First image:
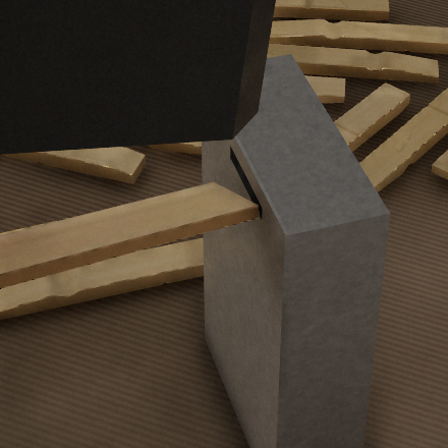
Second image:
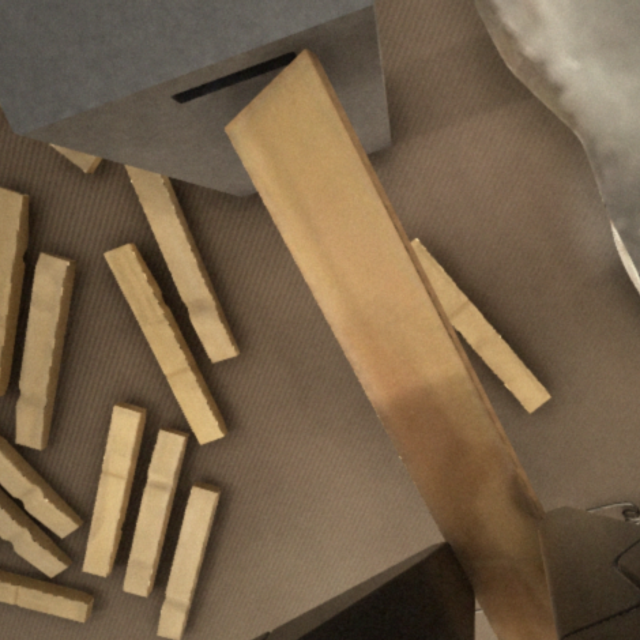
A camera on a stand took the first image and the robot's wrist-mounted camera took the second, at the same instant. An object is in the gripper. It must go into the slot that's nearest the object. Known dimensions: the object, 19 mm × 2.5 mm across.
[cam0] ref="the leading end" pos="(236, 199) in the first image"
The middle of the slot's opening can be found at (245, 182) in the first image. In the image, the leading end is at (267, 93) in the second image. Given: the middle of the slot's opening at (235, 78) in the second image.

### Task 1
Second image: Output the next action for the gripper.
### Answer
Tilt the object's tail end 8° left and 6° away from the camera, pivoting on its leading end. Twist it 23° clockwise, as seen from its tail end. Shift the object 3.8 mm left. Then push it straight in.
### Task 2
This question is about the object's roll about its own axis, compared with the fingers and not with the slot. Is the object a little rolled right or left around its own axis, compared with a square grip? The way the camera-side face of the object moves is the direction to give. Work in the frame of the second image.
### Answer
left
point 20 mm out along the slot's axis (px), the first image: (142, 202)
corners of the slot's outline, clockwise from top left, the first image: (230, 145), (262, 208), (262, 220), (230, 158)
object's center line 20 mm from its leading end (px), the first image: (136, 225)
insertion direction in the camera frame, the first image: [0.92, -0.19, 0.35]
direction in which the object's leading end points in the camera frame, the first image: [0.83, -0.24, 0.51]
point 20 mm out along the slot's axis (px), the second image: (283, 210)
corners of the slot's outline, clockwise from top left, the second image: (169, 96), (293, 51), (299, 60), (180, 103)
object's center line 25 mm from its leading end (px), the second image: (344, 242)
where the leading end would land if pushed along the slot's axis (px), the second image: (259, 71)
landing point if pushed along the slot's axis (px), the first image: (251, 196)
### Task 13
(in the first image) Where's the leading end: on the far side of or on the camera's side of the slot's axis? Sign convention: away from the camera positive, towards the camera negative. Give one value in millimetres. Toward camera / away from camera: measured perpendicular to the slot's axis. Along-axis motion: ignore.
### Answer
-2.5
